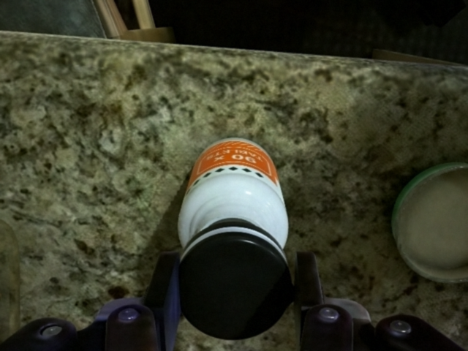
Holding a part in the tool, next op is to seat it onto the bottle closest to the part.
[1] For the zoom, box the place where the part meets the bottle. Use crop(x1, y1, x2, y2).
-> crop(160, 131, 380, 351)
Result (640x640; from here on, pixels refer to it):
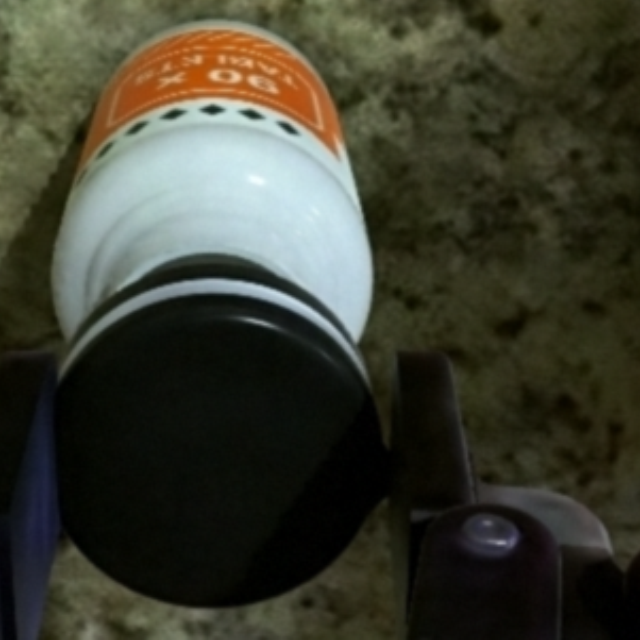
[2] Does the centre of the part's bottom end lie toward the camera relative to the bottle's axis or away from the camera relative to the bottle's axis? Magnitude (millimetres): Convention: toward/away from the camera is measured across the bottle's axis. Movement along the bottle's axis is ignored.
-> toward, 2 mm
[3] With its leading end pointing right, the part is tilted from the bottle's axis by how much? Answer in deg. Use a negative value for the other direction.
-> -1.1
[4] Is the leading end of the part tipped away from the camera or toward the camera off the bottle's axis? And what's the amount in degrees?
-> away, 0.4°
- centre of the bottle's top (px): [210, 349]
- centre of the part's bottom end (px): [212, 410]
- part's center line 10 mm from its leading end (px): [212, 449]
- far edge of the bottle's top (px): [208, 450]
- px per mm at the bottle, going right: 7.1
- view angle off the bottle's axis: 25.2°
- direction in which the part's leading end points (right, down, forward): [-0.01, -0.28, 0.96]
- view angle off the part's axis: 27.2°
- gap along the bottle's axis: 23 mm
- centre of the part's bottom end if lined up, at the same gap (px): [208, 427]
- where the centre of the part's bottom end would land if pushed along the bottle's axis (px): [213, 334]
